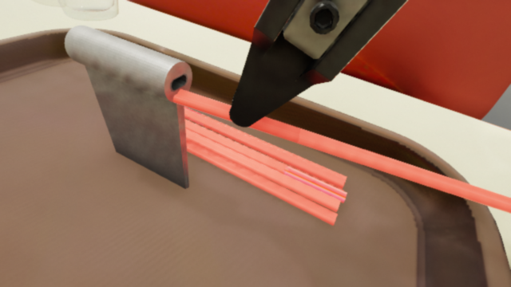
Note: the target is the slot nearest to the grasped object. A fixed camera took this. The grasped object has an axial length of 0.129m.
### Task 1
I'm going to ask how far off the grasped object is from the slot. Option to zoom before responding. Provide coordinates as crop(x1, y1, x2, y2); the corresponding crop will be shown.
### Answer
crop(140, 30, 250, 140)
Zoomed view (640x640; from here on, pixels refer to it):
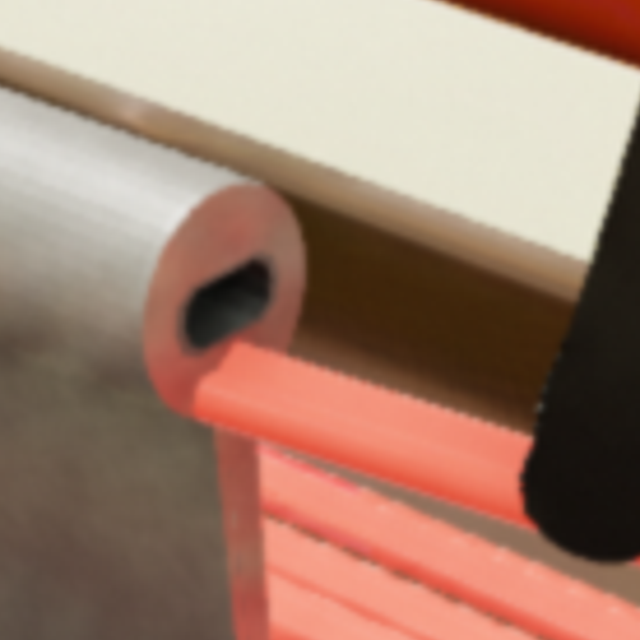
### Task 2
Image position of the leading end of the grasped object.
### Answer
x=218, y=379
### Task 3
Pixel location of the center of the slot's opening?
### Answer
x=229, y=304
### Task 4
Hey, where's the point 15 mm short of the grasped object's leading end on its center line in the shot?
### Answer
x=464, y=461
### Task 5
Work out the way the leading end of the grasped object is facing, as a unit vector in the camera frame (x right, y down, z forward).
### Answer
[-0.95, -0.31, 0.00]
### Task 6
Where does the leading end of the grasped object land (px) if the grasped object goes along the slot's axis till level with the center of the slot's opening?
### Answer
x=196, y=370
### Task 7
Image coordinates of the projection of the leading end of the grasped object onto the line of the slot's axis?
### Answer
x=251, y=312
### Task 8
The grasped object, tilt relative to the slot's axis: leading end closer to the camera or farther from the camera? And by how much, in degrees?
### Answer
closer, 16 deg
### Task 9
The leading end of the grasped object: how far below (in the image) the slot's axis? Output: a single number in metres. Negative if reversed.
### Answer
0.0043
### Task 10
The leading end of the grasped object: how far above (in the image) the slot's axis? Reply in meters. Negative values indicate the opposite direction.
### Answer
-0.0043
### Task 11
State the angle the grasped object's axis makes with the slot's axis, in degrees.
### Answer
17 deg
